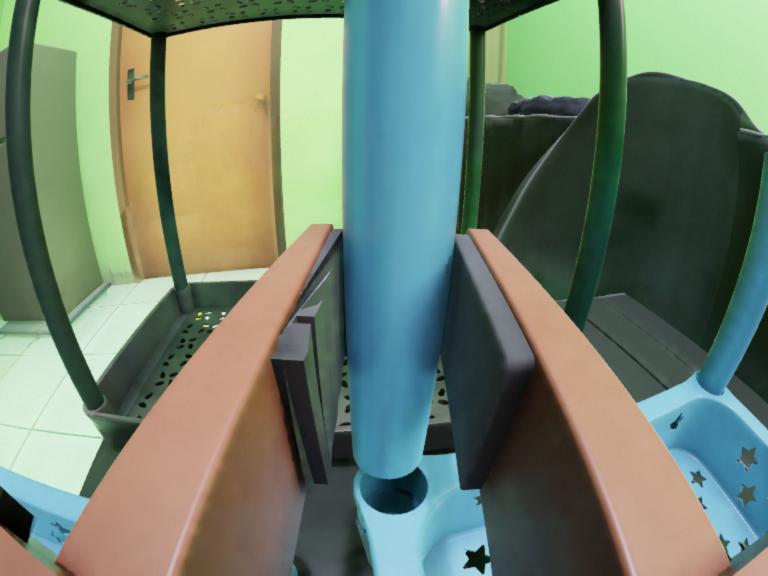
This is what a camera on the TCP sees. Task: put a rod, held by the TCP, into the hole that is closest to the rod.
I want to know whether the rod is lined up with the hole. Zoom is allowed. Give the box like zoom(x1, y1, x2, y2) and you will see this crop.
zoom(240, 220, 590, 570)
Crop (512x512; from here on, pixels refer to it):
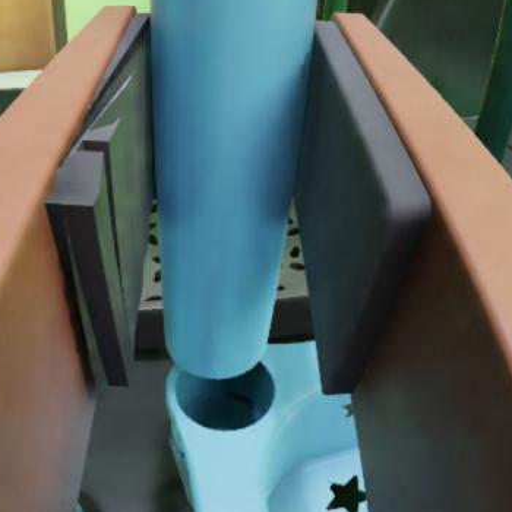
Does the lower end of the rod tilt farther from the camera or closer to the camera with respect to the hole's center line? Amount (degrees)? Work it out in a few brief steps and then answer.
If it were straight, the rod would be seen about 36° from end-on
It's seen about 40° from end-on
Its tail end leans 40 - 36 = 4° farther from the camera, so its lower end points closer to the camera
Answer: Closer, 4°
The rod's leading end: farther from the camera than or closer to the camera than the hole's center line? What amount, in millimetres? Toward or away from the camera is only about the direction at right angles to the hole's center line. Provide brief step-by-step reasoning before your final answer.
Lower end at (215, 343), hole at (225, 387)
Gap along the axis ≈ 14.4 mm
Pushed straight in, it lands at (213, 384)
Its miss has a component of 2.8 px farther from the camera
Scale that way ≈ 4.16 px/mm
Offset = 2.8 / 4.16 = 0.7 mm
Answer: Farther, 0.7 mm
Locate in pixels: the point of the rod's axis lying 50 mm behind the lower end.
(230, 69)
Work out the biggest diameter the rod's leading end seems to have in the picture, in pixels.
100 px
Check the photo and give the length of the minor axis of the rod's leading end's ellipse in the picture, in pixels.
74 px
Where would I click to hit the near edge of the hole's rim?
(222, 430)
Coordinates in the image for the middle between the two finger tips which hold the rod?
(230, 104)
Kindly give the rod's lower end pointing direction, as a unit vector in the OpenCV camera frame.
[-0.03, 0.93, 0.38]
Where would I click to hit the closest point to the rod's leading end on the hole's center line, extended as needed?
(228, 346)
